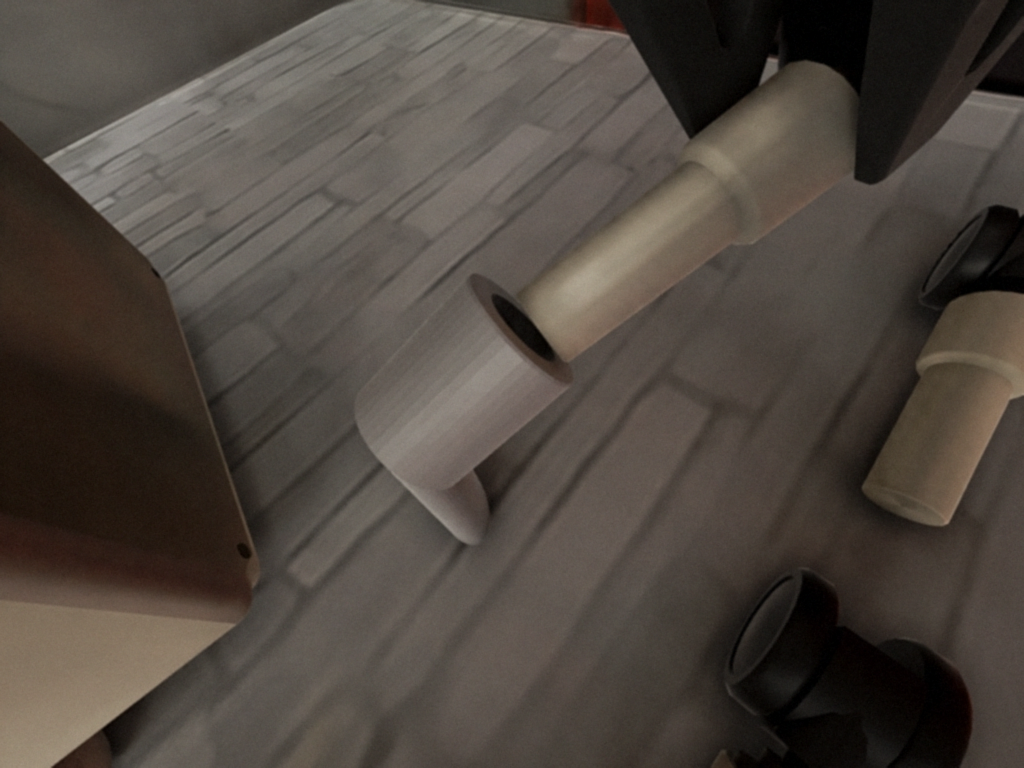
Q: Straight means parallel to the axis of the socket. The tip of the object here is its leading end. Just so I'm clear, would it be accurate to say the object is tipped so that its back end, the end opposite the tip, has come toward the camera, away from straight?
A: No
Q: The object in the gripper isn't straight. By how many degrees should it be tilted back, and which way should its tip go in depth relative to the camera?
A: 9°, tip away from the camera
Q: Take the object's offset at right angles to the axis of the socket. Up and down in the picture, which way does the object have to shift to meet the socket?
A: Up
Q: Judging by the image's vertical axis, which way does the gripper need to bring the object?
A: Up
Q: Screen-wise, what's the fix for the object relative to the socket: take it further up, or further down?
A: Take it further up on the screen.
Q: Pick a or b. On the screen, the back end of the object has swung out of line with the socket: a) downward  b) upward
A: a
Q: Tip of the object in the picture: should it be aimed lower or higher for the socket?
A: lower
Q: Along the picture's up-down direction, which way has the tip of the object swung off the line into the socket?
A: Upward
